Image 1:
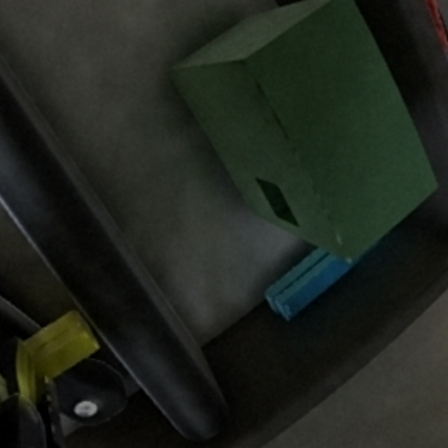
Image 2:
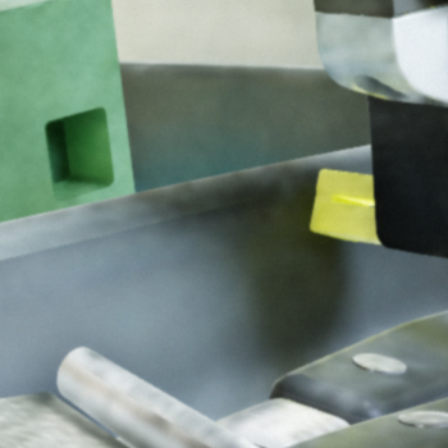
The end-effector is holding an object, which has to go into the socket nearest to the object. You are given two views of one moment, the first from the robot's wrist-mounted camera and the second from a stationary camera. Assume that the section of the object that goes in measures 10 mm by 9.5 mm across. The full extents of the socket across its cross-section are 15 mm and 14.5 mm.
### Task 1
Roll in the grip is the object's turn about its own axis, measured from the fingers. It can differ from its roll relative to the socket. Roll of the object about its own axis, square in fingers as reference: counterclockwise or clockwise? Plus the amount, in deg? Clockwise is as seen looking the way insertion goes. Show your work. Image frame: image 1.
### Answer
Across its leading end, its midline runs from (81, 316) to (94, 340)
Square in the fingers, that would run from (85, 320) to (90, 335)
So it's rolled about 23° clockwise
So: Clockwise, 23°
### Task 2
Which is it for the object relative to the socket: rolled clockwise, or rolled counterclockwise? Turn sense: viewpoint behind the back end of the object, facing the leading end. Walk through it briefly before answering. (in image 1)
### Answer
Across its leading end, its midline runs from (81, 316) to (94, 340)
Matched to the socket, that would run from (85, 321) to (90, 335)
So it's rolled about 24° clockwise
So: Clockwise
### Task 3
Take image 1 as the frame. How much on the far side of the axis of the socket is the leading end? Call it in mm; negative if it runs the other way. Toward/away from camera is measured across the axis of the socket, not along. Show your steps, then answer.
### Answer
Image 1: leading end at (87, 327), socket at (277, 202)
Image 2: leading end at (332, 204), socket at (80, 154)
Let g be the gap along the axis, d the offset away from image 1's camera, and s the offset downward in image 1
s ≈ -1.9 mm
In image 1 it looks 61.0 mm out along the axis: 0.96 g + 0.28 d = 61.0
In image 2 it looks 3.2 mm across the axis (down is positive): 0.74 d - 0.67 s = 3.2
Solving: g = 62.8 mm, d = 2.6 mm
So: +2.6
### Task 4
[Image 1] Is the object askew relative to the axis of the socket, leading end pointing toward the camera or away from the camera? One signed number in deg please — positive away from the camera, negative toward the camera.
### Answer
0
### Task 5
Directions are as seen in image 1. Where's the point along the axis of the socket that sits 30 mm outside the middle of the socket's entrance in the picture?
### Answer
(190, 265)
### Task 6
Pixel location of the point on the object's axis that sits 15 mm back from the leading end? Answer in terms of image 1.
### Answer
(42, 356)
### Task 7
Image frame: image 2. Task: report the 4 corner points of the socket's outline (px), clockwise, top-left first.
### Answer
(44, 122), (105, 105), (115, 184), (54, 203)
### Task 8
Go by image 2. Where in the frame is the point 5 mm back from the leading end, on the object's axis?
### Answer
(355, 207)
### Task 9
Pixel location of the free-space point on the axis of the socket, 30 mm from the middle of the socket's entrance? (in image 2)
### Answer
(192, 167)
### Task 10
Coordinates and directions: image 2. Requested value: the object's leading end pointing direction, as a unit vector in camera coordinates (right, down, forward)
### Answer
[-0.67, -0.07, 0.74]
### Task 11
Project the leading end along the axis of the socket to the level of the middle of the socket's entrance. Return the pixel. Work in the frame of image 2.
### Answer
(79, 171)
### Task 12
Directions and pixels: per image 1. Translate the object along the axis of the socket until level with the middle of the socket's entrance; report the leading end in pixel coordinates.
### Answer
(271, 198)
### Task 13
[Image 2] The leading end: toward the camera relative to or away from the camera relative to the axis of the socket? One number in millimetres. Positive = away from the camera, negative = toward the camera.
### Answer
+0.4
